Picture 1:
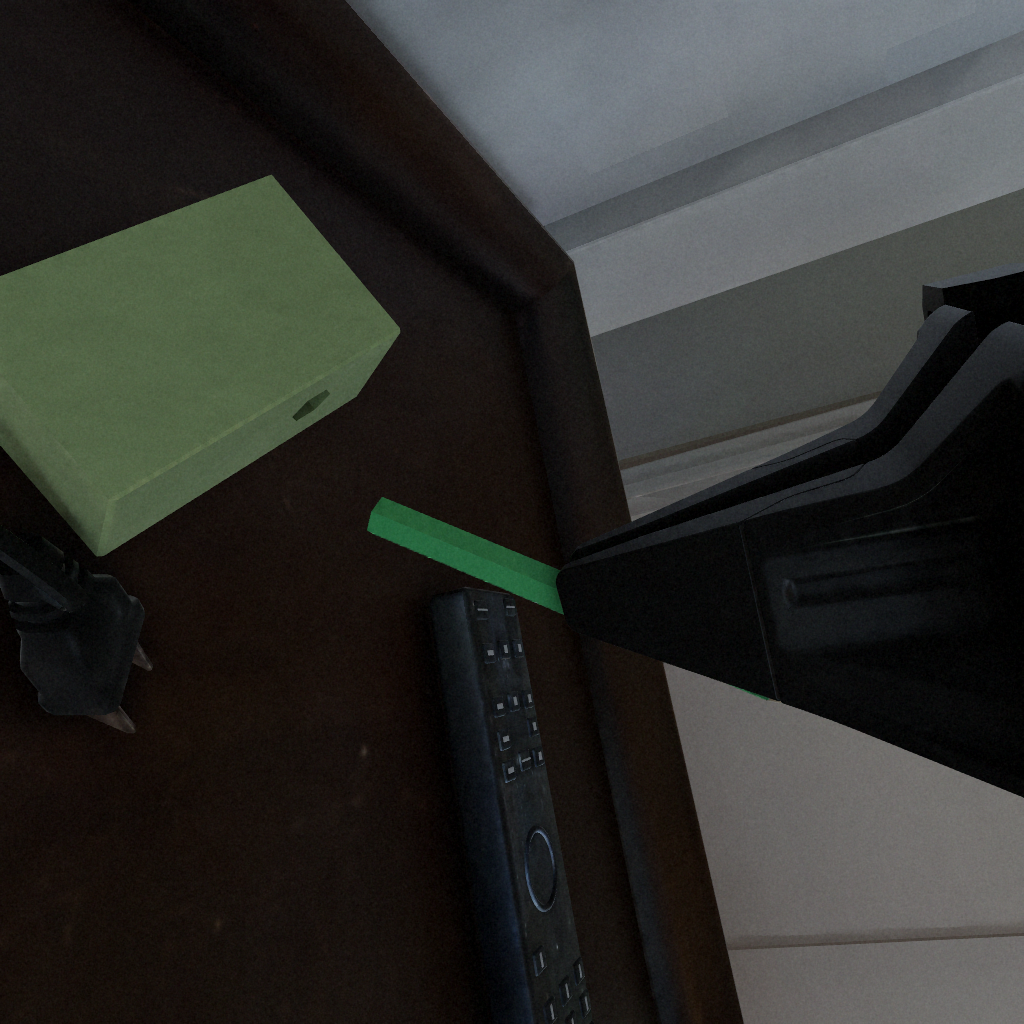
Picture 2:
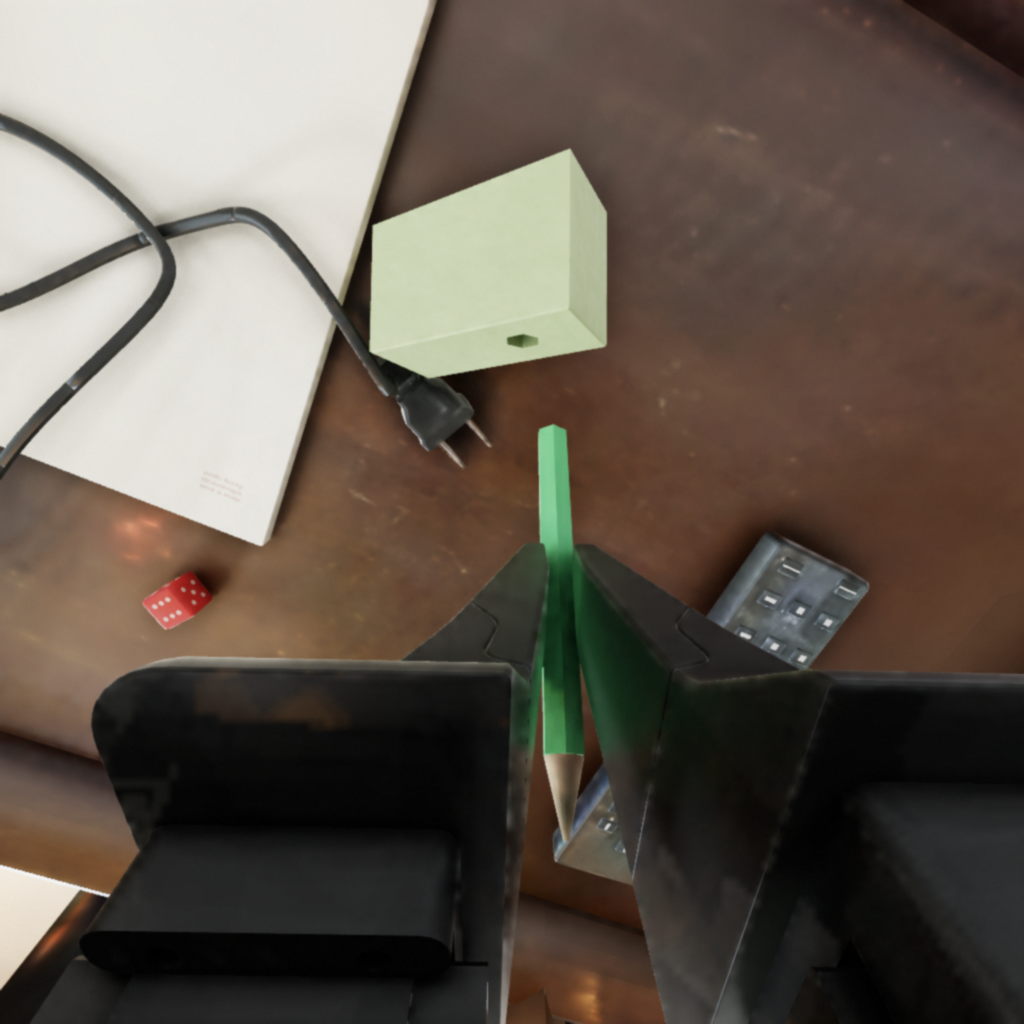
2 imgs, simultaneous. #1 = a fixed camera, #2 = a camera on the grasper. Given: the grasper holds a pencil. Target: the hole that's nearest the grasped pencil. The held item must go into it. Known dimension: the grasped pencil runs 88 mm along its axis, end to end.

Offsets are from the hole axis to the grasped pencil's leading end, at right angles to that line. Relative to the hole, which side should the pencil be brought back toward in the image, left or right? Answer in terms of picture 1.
Right
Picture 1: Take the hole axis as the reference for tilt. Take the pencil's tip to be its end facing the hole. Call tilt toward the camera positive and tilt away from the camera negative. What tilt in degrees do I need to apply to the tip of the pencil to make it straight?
+17°
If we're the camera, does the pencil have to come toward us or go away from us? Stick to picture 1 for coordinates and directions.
toward us
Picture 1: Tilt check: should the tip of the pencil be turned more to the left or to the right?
right
